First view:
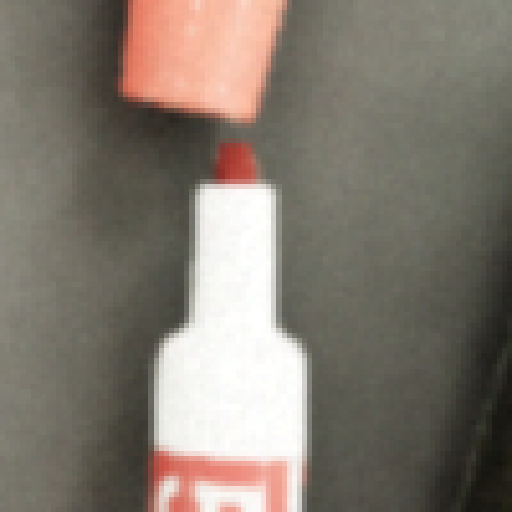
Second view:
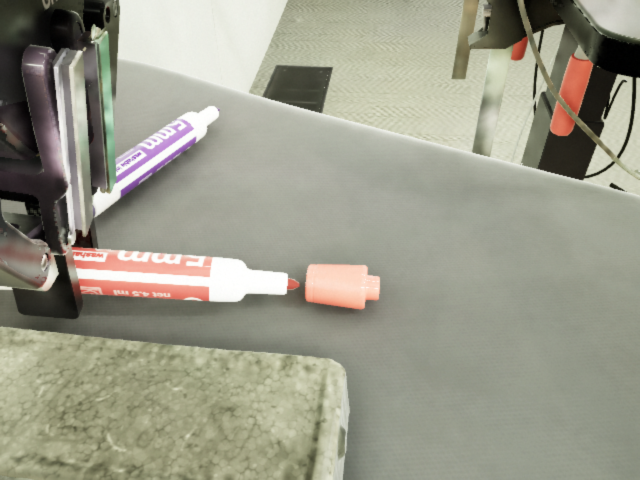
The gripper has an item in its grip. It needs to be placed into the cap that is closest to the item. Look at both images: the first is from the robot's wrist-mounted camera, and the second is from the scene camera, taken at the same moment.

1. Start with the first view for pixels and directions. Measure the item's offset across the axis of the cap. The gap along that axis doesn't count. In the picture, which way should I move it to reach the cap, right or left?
left

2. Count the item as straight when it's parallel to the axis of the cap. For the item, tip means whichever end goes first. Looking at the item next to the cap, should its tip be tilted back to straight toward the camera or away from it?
Its tip should be tilted back toward the camera.

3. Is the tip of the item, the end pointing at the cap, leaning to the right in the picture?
No

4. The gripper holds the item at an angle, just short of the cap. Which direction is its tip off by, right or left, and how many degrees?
Left, 10 degrees

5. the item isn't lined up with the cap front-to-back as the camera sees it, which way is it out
forward, toward the camera

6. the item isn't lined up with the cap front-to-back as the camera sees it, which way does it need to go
back, away from the camera

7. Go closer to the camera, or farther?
Farther.
